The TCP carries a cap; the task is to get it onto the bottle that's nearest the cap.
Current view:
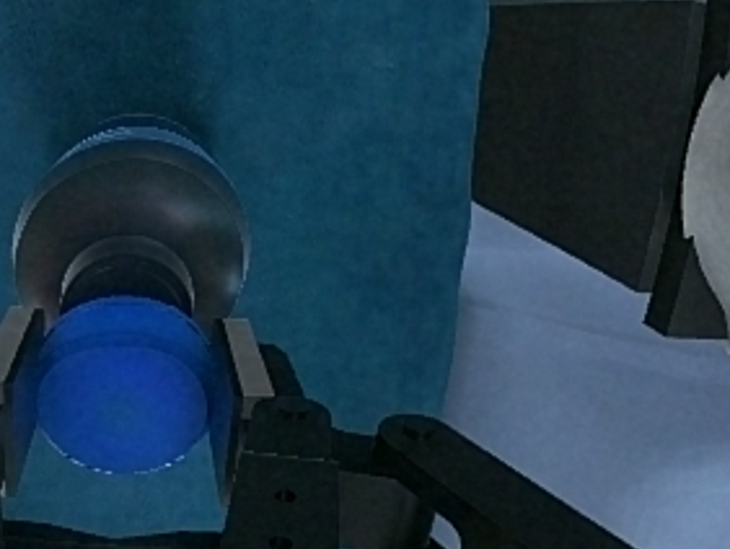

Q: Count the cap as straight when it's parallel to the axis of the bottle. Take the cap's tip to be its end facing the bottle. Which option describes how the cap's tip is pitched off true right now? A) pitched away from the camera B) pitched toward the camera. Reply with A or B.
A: B
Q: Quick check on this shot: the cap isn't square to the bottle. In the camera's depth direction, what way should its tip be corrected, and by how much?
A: Away from the camera, 7°
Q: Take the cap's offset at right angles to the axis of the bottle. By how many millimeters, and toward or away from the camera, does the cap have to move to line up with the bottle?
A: 6.8 mm toward the camera.
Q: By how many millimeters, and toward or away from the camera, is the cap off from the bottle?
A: 6.8 mm away from the camera.
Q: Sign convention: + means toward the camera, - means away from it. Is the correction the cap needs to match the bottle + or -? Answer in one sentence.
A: The correction is +.
